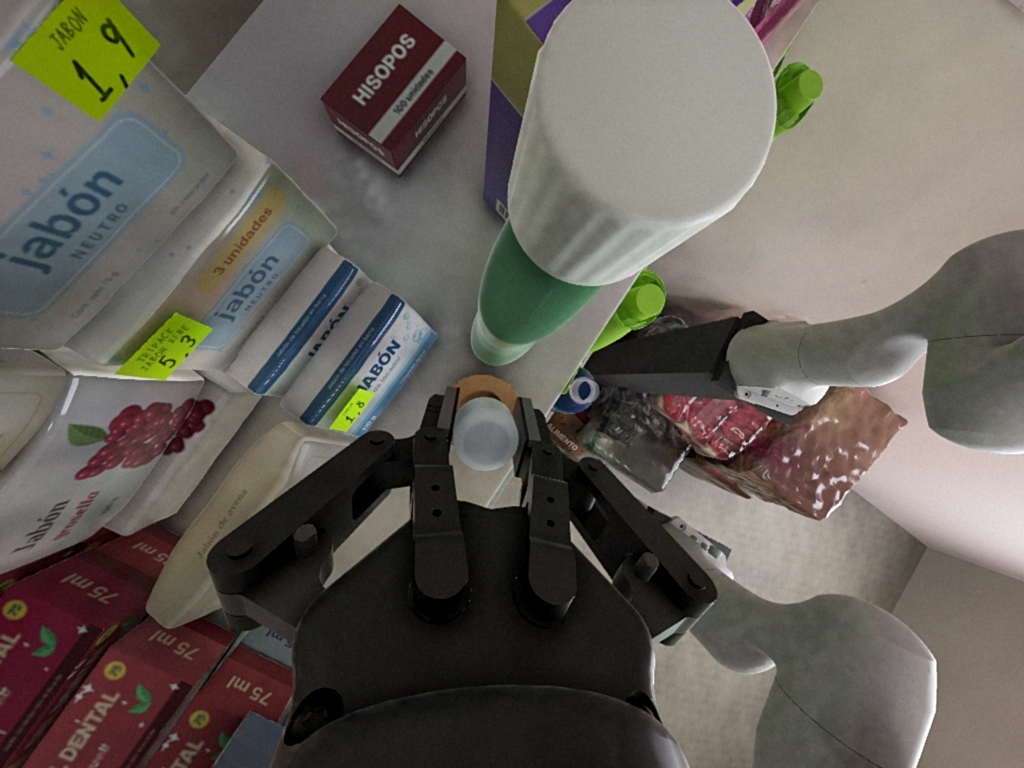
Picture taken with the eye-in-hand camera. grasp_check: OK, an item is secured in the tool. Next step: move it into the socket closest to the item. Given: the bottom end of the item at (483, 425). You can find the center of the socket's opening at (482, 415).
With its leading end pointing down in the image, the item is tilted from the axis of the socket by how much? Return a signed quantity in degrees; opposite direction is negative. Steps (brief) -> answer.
Leading end at (483, 425)
20 mm back along its center line: (485, 440)
If it were straight, that would be at (486, 432)
The difference has a component of 8.9 px down in the image
At about 2.22 px/mm, that's 8.9 / 2.22 = 4.0 mm
Its back end leans asin(4.0 / 20) = 12° that way, so its leading end points up in the image
=> -12

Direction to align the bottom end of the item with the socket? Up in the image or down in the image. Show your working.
Leading end at (483, 425), socket at (482, 415)
Gap along the axis ≈ 36.7 mm
Pushed straight in, it lands at (479, 417)
Its miss has a component of 1.8 px down in the image
Scale that way ≈ 1.62 px/mm
Offset = 1.8 / 1.62 = 1.1 mm
=> up

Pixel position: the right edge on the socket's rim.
(507, 415)

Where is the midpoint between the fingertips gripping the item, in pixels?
(485, 413)

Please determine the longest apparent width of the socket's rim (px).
51

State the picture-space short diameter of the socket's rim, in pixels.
50

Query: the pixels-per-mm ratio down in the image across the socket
1.6

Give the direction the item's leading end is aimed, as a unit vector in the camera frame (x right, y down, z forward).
[-0.13, -0.22, 0.97]

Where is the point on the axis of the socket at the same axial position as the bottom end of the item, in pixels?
(487, 423)
